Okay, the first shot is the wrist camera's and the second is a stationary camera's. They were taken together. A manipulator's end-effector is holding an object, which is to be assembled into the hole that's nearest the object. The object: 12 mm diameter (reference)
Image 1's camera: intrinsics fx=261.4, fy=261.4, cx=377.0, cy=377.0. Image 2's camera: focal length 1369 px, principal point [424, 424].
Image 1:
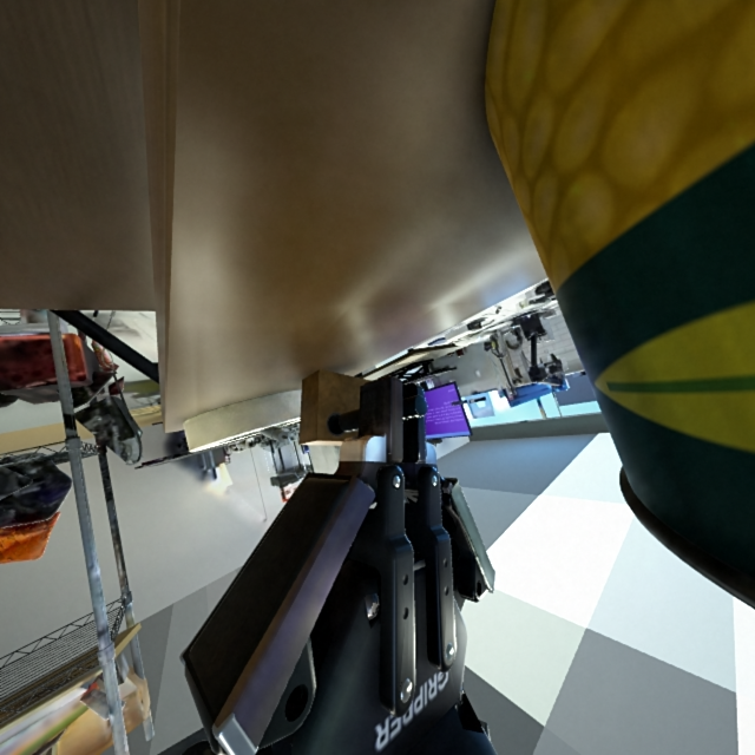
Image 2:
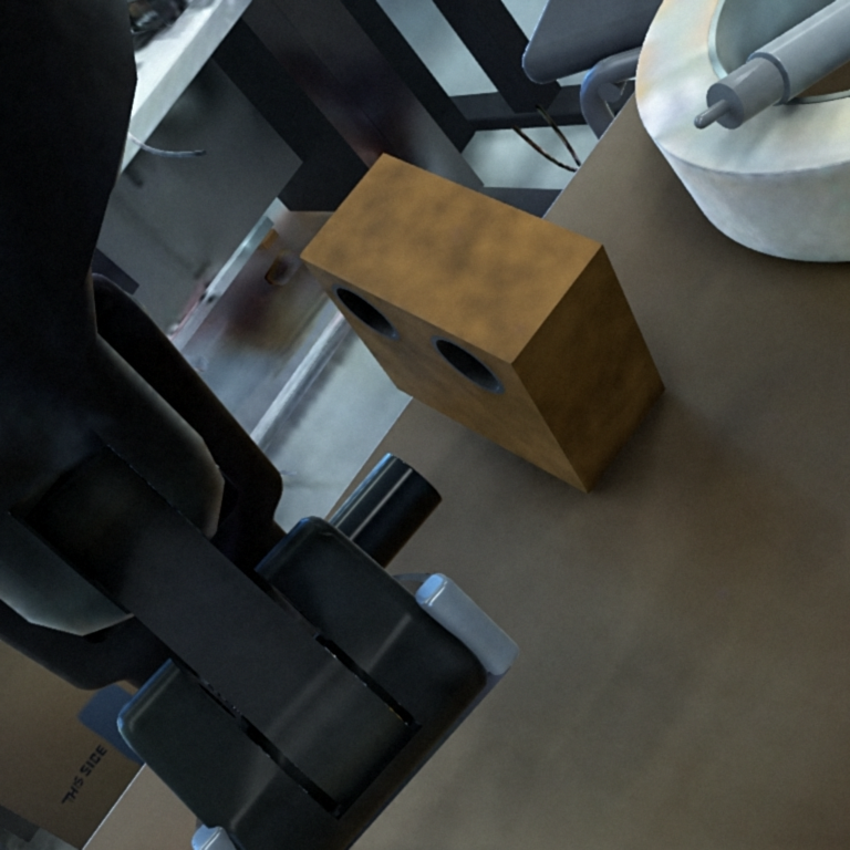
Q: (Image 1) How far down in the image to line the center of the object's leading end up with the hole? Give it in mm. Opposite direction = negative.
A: -0.3

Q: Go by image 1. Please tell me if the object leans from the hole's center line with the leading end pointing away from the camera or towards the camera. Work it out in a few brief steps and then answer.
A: If it were straight, the object would be seen about 35° from end-on
It's seen about 38° from end-on
Its rear end leans 38 - 35 = 3° away from the camera, so its leading end points towards the camera
=> towards

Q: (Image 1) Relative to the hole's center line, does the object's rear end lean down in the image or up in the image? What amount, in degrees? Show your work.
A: Leading end at [346, 422]
50 mm back along its center line: [414, 407]
If it were straight, that would be at [409, 405]
The difference has a component of 3.1 px down in the image
At about 2.25 px/mm, that's 3.1 / 2.25 = 1.4 mm
Its rear end leans asin(1.4 / 50) = 2° that way, so its leading end points up in the image
=> down, 2°

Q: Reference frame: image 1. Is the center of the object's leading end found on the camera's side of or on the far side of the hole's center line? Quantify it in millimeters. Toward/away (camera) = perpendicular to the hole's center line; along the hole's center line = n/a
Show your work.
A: Image 1: leading end at [346, 422], hole at [337, 424]
Image 2: leading end at [415, 476], hole at [467, 365]
Let g be the gap along the axis, d the offset away from image 1's camera, and s the offset downward in image 1
s ≈ 0.3 mm
In image 1 it looks 5.6 mm out along the axis: 0.55 g + 0.84 d = 5.6
In image 2 it looks 19.7 mm out along the axis: 0.97 g + 0.2 d - 0.15 s = 19.7
Solving: g = 21.9 mm, d = -7.7 mm
=> camera's side, 7.7 mm

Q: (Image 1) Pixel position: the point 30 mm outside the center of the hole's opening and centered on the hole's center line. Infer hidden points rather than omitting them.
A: [364, 416]

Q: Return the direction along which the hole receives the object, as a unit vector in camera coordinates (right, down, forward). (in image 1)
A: [-0.65, 0.27, 0.71]

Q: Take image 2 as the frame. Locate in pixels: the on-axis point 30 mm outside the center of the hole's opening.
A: [361, 502]

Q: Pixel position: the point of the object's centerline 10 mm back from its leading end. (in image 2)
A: [375, 522]

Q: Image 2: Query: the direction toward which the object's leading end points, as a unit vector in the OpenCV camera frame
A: [0.64, -0.75, 0.18]

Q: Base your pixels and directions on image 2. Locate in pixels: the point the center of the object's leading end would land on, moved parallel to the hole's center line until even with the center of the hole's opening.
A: [494, 373]

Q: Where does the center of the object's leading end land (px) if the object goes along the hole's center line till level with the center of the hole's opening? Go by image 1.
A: [327, 427]

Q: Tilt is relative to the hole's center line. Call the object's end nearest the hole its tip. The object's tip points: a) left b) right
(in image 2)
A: b

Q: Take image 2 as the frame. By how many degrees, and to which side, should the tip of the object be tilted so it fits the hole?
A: 3° to the left
